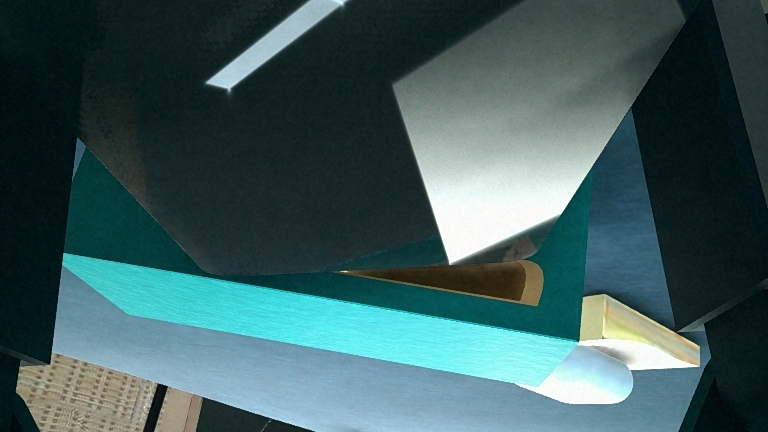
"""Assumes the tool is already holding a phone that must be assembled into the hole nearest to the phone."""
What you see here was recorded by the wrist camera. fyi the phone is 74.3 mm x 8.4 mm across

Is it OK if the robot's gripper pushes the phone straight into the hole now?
No. Tilt the phone's rear end 3.9 deg to the far side, pivoting on its leading end. Twist it 13.4 deg clockwise, as seen from its rear end. Move the phone 0.7 mm left and 2.7 mm to the far side. Then push it straight in.
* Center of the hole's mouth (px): (366, 256)
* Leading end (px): (369, 253)
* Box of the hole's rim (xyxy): [210, 213, 527, 301]
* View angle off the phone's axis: 16.9 deg
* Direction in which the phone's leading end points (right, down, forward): [0.01, 0.34, 0.94]
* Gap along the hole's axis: 8.5 mm
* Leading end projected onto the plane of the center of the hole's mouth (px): (371, 266)
